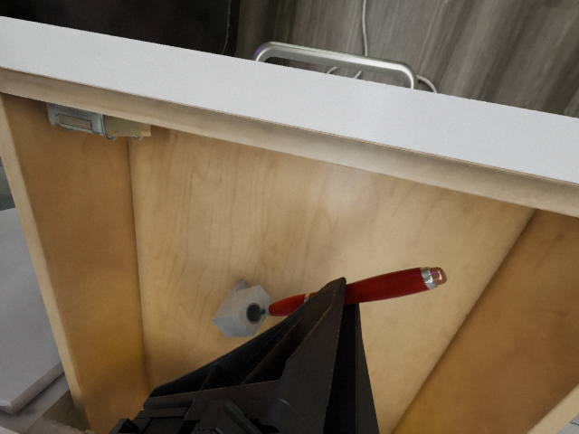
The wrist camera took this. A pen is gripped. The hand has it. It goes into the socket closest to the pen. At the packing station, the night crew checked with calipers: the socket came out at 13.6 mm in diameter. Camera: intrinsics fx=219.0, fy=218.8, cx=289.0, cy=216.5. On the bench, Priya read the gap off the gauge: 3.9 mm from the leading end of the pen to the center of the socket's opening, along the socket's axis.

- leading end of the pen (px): (261,312)
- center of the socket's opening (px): (254,313)
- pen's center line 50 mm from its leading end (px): (306,303)
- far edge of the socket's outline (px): (260,312)
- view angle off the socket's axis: 37°
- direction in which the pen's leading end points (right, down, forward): [-0.71, 0.38, 0.59]
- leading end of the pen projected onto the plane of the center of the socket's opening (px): (258,312)
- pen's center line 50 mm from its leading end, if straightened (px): (306,305)

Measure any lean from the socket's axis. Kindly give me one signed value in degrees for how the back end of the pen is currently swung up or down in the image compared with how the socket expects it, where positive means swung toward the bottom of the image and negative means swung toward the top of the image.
-2°

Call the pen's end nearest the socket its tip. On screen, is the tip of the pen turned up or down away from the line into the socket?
down

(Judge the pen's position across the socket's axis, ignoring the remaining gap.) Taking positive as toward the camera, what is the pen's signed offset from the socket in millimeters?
-4 mm

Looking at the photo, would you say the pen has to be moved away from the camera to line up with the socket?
No
